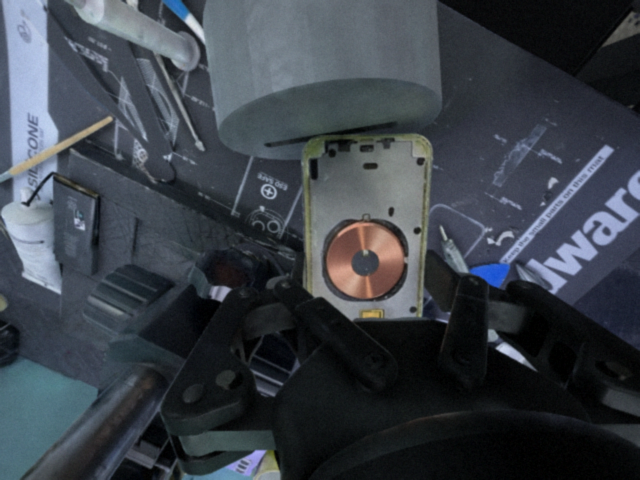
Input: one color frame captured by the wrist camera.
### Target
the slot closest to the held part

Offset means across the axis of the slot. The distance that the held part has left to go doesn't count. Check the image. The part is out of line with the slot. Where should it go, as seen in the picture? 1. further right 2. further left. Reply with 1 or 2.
2
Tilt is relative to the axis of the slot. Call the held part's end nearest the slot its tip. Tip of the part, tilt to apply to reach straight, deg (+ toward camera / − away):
-4.9°
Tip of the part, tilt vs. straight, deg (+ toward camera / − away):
4.9°
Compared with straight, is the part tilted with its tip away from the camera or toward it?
It's tilted with its tip toward the camera.
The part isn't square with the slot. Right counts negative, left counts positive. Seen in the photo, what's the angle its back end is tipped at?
6.0°
